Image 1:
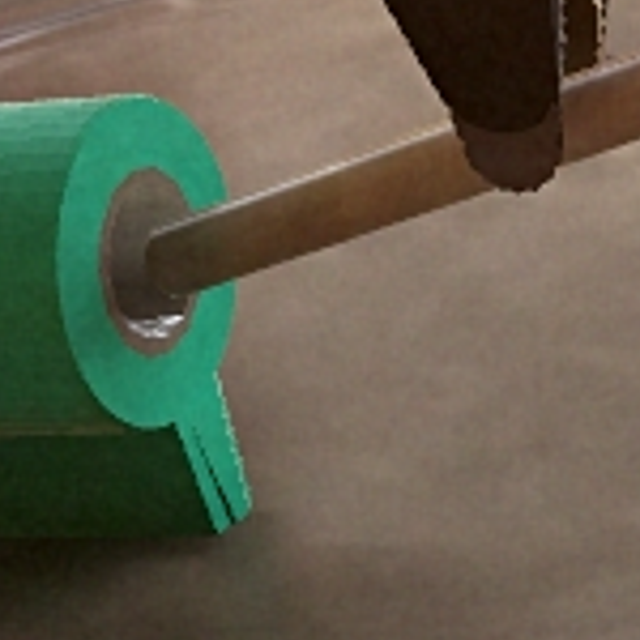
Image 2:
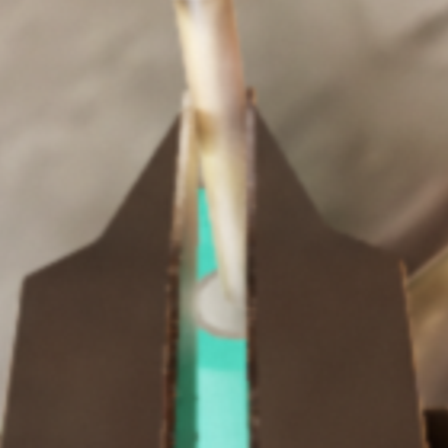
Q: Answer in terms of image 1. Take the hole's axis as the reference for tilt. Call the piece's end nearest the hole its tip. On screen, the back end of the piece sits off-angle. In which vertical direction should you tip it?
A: Down
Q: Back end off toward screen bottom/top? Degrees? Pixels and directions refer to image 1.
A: Toward screen top, 13°
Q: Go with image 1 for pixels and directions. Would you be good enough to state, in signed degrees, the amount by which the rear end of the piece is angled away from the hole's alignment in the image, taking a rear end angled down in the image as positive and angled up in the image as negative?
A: -13°
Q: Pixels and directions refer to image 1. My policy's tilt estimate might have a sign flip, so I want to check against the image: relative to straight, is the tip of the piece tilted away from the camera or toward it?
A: The tip is tilted away from the camera.
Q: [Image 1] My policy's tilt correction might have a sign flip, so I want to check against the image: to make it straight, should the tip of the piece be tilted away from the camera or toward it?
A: The tip should be tilted toward the camera.
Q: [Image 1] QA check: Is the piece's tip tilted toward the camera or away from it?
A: The tip is tilted 7° away from the camera.
